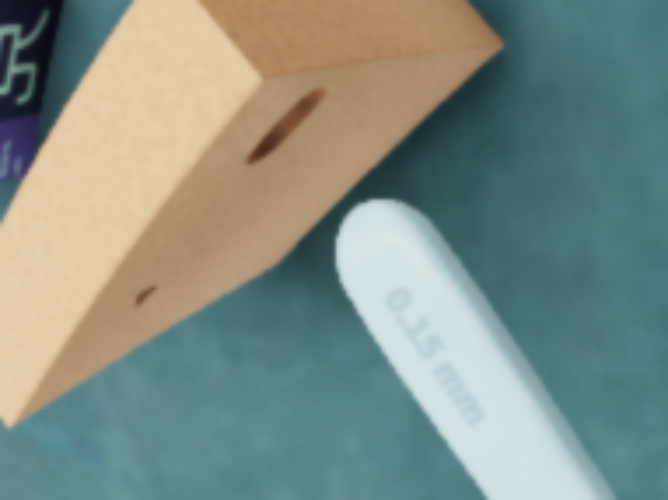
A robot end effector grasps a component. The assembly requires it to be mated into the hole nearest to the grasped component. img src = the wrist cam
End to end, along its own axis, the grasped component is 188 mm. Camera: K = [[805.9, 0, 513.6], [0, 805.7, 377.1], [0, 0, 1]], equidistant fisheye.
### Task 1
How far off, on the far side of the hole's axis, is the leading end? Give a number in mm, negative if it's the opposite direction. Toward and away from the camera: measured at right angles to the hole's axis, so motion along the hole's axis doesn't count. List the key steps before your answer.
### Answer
Leading end at [356, 207], hole at [286, 126]
Gap along the axis ≈ 16.4 mm
Pushed straight in, it lands at [279, 114]
Its miss has a component of 13.8 px toward the camera
Scale that way ≈ 1.94 px/mm
Offset = 13.8 / 1.94 = 7.1 mm
So: -7.1
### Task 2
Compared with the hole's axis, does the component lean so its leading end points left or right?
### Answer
Right
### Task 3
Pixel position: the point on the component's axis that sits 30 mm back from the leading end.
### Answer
[482, 400]
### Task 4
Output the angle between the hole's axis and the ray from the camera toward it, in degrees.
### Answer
75°
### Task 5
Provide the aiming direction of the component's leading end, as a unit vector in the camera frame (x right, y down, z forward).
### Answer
[-0.54, -0.83, -0.15]
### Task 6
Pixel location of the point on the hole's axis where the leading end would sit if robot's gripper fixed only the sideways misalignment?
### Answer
[359, 213]
